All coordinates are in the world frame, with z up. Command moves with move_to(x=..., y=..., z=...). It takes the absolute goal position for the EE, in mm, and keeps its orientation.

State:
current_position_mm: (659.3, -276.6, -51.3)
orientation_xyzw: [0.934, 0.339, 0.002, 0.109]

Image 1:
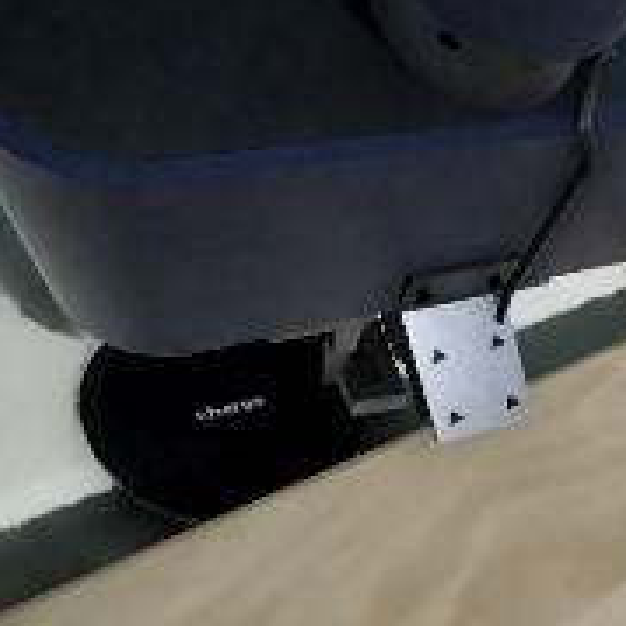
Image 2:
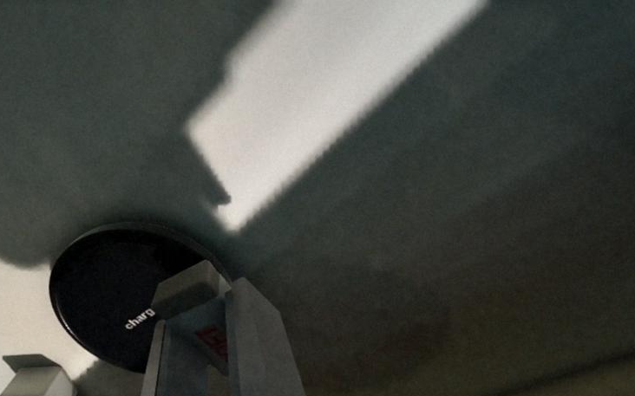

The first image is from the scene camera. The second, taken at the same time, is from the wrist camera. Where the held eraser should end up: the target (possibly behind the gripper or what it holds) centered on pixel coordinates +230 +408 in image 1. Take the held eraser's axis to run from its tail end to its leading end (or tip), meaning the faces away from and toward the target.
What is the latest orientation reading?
[0.934, 0.339, 0.002, 0.109]
